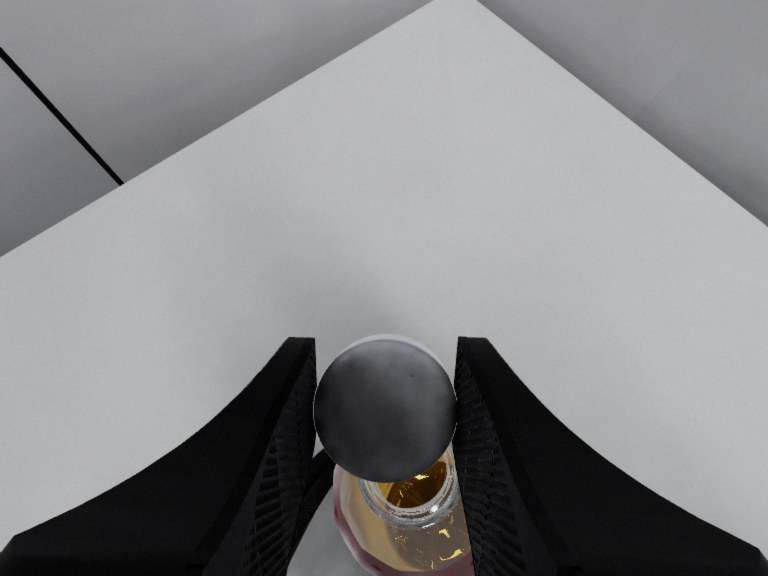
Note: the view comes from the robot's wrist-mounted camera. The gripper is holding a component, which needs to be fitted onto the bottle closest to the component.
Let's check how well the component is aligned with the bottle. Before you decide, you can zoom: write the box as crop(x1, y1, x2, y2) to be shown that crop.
crop(250, 306, 520, 576)
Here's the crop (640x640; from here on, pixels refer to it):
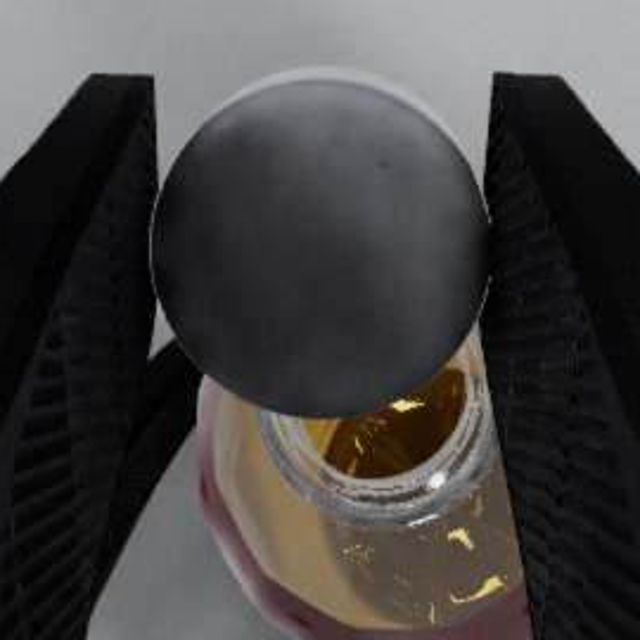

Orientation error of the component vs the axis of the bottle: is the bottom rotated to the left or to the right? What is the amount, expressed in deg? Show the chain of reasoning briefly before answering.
Bottom at [324, 222]
10 mm back along its center line: [320, 245]
If it were straight, that would be at [310, 194]
The difference has a component of 8.1 px to the right
At about 11.14 px/mm, that's 8.1 / 11.14 = 0.7 mm
Its top leans asin(0.7 / 10) = 4° that way, so its bottom points to the left
Final answer: left, 4°

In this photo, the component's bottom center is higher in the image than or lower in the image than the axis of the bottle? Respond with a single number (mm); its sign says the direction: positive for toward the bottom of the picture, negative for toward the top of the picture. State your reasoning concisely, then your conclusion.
Bottom at [324, 222], bottle at [370, 368]
Gap along the axis ≈ 25.1 mm
Pushed straight on, it lands at [350, 278]
Its miss has a component of 90.9 px toward the top of the picture
Scale that way ≈ 9.15 px/mm
Offset = 90.9 / 9.15 = 9.9 mm
Final answer: -9.9

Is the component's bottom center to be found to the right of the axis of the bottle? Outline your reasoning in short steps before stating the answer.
Bottom at [324, 222], bottle at [370, 368]
Gap along the axis ≈ 25.1 mm
Pushed straight on, it lands at [350, 278]
Its miss has a component of 18.2 px to the left
Scale that way ≈ 8.93 px/mm
Offset = 18.2 / 8.93 = 2.0 mm
Final answer: no

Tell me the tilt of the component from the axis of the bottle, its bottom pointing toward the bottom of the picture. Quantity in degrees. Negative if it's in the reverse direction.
-26

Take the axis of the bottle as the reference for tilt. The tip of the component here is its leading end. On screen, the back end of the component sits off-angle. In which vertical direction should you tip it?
Up

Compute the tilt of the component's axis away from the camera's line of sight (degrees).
12°

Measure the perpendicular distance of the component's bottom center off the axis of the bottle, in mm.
10.1 mm
